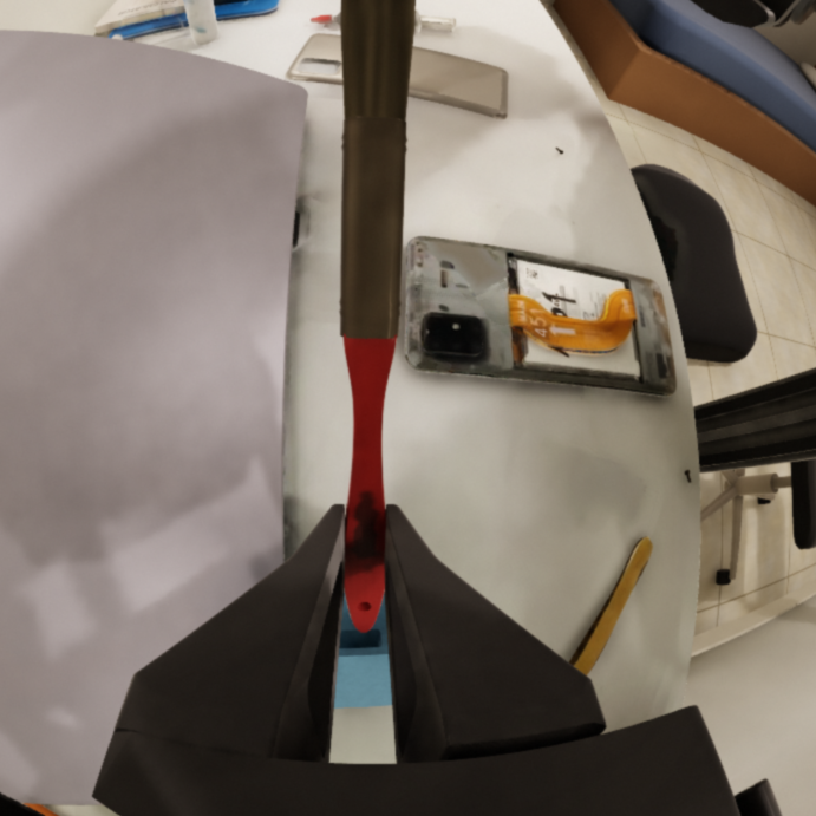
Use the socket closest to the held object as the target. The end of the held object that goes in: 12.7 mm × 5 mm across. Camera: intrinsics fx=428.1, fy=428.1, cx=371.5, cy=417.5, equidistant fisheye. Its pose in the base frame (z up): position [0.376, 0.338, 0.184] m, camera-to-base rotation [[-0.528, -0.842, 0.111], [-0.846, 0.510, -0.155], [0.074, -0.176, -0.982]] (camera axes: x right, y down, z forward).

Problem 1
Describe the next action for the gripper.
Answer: Shift the held object 1.6 mm to the left and 3.1 mm nearer to the camera. Then guide it straight in.
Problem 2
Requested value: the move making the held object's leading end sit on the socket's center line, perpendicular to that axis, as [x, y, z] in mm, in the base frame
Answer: [-0.4, 2.5, 2.5]
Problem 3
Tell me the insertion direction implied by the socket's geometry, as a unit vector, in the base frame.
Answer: [-0.70, 0.44, -0.56]
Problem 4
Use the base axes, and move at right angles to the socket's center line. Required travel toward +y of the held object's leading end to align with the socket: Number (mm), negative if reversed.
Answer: 2.5
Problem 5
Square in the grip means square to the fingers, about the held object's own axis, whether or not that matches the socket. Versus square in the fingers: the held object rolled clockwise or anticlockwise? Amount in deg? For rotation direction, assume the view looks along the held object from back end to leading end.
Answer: 3° anticlockwise
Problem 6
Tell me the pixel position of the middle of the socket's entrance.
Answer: (357, 638)
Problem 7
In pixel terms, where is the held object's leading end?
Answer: (363, 627)
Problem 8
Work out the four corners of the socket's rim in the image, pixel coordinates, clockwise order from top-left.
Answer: (334, 630), (380, 628), (382, 647), (334, 648)
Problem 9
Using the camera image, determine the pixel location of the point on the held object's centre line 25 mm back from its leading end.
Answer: (364, 577)
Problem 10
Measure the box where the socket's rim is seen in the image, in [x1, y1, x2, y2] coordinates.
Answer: [334, 628, 382, 648]
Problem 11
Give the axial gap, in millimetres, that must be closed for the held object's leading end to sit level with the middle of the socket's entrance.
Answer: 2.3 mm
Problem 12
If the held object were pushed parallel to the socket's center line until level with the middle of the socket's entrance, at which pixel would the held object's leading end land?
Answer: (363, 631)
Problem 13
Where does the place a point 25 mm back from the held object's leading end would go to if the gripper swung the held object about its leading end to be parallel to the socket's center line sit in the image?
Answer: (366, 576)
